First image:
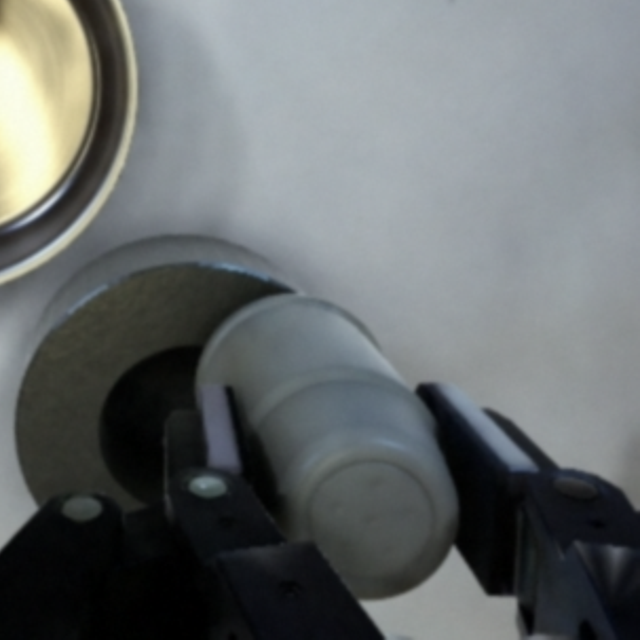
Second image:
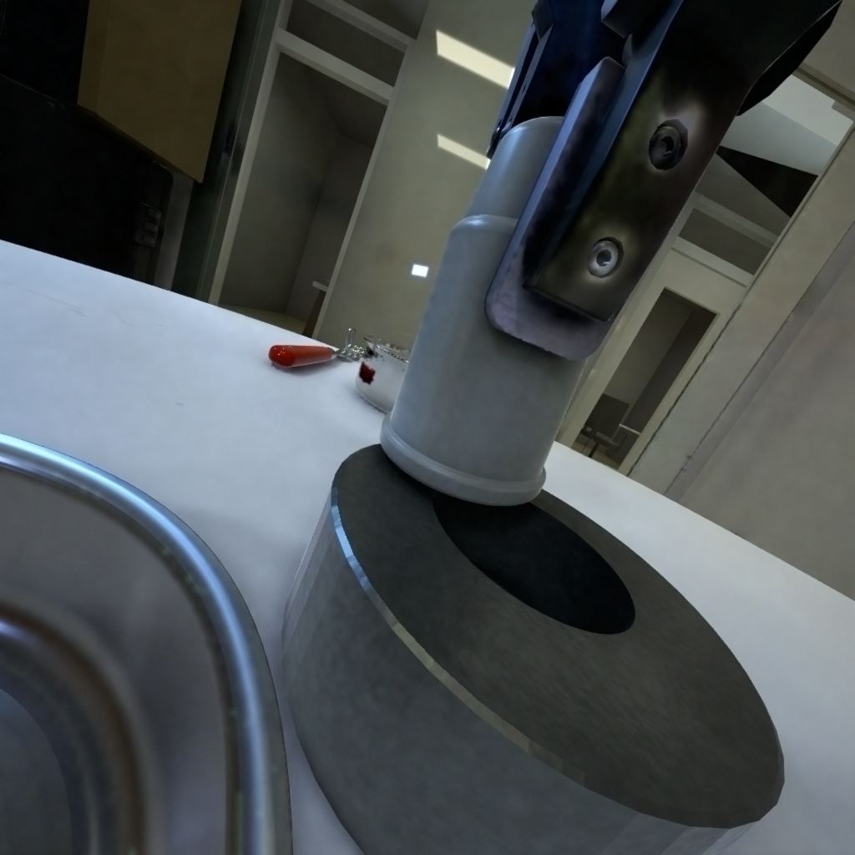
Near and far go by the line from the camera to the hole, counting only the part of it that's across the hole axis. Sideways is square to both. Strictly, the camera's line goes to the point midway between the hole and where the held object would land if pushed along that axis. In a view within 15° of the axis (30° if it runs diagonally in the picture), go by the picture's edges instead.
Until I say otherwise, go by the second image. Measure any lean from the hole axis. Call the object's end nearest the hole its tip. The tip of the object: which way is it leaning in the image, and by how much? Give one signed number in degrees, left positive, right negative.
-4.7°
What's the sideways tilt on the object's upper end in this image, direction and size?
Left, 4.7°
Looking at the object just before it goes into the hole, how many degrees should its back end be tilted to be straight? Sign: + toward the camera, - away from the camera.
-7.4°
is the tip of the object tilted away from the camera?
yes
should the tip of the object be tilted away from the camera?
no
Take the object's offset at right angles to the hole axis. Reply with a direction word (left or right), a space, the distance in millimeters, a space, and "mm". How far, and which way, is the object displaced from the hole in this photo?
left 23.8 mm
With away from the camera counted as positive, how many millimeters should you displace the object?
-14.0 mm
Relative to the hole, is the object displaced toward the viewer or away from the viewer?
Away from the viewer
